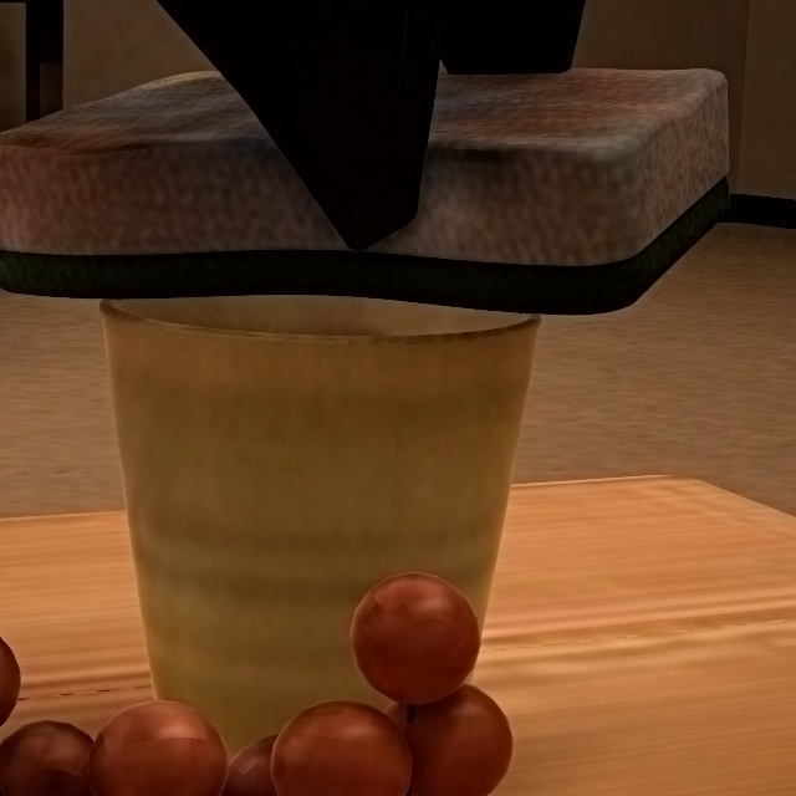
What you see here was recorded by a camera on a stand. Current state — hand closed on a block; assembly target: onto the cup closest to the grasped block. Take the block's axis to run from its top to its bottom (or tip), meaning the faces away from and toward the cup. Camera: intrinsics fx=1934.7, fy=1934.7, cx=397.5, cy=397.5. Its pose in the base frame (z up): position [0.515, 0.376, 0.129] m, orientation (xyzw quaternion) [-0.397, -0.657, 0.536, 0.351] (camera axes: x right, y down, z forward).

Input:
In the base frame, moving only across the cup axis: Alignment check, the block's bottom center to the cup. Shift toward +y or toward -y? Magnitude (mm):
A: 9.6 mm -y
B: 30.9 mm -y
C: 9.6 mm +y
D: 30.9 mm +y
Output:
A

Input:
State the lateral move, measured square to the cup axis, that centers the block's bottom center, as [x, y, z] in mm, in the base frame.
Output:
[-3.4, -9.6, 0.0]

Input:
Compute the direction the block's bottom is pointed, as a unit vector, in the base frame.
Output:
[-0.17, 0.04, -0.98]

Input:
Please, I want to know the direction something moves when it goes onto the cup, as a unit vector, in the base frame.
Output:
[0.00, 0.00, -1.00]

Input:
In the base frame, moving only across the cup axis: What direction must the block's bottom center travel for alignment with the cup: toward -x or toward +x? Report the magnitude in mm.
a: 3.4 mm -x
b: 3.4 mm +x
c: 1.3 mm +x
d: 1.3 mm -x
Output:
a

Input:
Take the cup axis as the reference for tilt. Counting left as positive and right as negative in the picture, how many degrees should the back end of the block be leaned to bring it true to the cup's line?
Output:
-6.8°

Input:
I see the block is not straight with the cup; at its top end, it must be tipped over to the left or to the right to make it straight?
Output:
It must be tipped to the right.

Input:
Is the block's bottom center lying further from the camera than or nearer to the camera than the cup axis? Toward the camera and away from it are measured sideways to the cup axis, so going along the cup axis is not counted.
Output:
nearer

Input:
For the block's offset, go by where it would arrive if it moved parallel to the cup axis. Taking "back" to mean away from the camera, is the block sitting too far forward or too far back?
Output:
too far forward

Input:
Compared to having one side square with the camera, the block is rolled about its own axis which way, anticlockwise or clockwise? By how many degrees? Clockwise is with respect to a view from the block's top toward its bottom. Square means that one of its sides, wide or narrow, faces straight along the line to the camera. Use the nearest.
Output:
26.5° clockwise

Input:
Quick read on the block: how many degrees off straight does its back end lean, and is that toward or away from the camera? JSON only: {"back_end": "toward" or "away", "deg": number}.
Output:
{"back_end": "toward", "deg": 7.8}

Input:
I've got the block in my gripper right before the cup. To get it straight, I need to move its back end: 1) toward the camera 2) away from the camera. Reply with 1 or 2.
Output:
2
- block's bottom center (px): [363, 251]
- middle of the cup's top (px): [321, 303]
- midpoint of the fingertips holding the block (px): [467, 185]
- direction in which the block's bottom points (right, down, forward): [0.08, 0.95, 0.31]
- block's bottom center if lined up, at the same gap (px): [322, 245]
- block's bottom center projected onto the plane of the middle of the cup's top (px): [361, 311]
